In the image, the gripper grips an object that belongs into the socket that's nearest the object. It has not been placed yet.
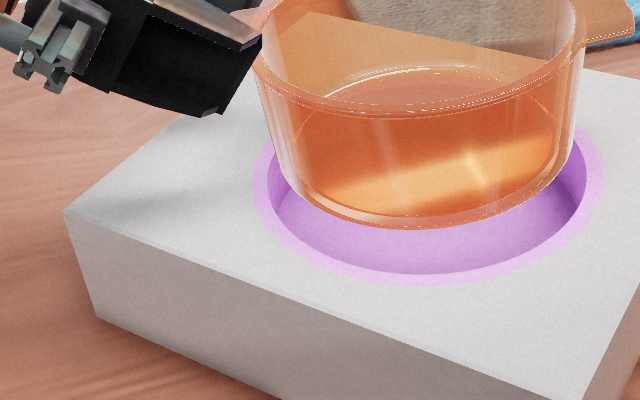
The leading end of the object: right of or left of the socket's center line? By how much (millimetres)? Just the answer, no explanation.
0.2 mm left

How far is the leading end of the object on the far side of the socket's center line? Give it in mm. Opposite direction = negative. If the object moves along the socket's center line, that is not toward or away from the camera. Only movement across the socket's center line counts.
9.8

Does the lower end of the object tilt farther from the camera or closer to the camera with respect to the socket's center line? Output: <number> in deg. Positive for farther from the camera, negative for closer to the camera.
-0.4

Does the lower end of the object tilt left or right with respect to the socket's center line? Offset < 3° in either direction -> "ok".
ok

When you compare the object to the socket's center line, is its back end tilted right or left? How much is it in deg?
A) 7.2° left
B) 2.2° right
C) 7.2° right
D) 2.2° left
D
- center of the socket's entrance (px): [423, 166]
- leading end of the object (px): [422, 141]
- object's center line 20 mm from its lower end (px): [417, 80]
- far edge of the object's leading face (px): [420, 69]
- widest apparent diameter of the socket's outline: 319 px
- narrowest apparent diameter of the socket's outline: 190 px
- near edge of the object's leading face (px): [424, 234]
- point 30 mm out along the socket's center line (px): [421, 71]
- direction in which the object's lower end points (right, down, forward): [0.13, 0.79, 0.61]
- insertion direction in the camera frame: [0.09, 0.78, 0.62]
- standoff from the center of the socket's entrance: 1.6 mm
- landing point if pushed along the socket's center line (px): [422, 146]
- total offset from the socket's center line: 9.8 mm
